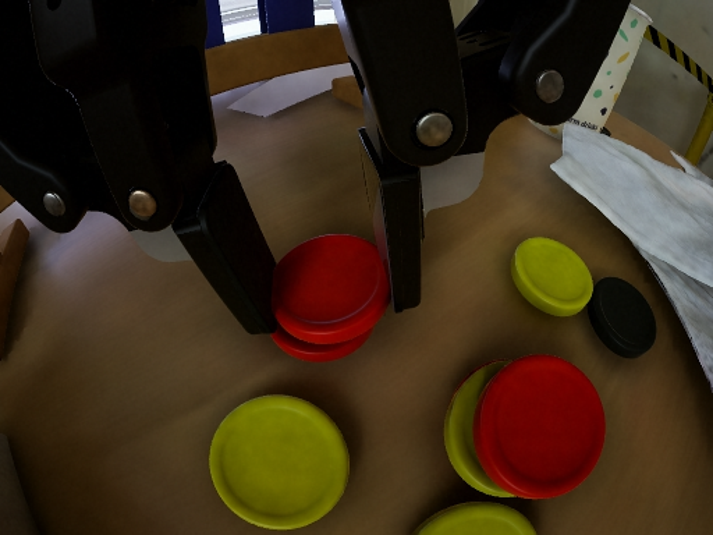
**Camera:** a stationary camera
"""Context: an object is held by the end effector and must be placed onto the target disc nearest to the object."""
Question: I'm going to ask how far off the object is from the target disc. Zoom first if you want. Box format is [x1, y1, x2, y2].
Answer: [200, 160, 450, 410]
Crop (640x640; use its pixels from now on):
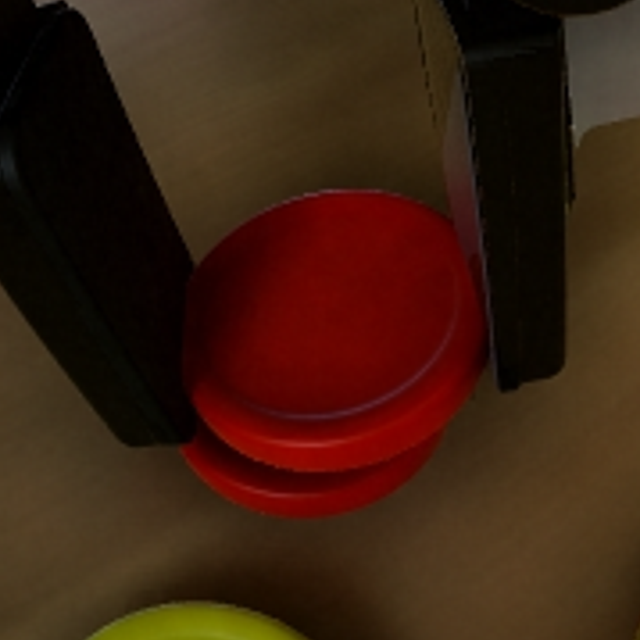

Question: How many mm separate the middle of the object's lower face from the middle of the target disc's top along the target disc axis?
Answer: 4.2 mm

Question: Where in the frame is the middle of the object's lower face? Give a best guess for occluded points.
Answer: x=336, y=334

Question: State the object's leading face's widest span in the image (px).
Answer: 311

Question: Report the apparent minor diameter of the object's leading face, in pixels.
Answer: 248

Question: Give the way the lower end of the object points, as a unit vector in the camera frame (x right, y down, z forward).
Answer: [0.13, 0.64, 0.75]

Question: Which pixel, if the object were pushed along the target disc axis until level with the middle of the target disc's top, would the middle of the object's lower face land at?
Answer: x=339, y=358

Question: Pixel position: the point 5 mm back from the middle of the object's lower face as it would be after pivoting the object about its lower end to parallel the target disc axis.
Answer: x=332, y=303

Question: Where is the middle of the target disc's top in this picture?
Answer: x=304, y=361

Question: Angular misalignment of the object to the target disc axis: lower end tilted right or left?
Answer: Right

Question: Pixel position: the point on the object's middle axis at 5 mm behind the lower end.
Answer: x=325, y=303
